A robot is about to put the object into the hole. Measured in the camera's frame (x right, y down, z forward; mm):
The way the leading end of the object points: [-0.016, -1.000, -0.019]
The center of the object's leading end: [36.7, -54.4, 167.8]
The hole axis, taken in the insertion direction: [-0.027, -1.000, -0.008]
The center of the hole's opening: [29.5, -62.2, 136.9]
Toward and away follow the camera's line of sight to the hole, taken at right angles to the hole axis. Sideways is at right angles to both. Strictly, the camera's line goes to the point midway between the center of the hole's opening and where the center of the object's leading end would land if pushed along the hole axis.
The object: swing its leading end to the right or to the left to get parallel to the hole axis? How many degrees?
left, 1°

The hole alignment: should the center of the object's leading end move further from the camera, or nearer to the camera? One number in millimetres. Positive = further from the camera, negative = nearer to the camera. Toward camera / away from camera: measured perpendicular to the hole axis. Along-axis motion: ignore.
-32

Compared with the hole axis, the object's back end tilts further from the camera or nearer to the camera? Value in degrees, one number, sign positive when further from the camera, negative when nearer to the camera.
0
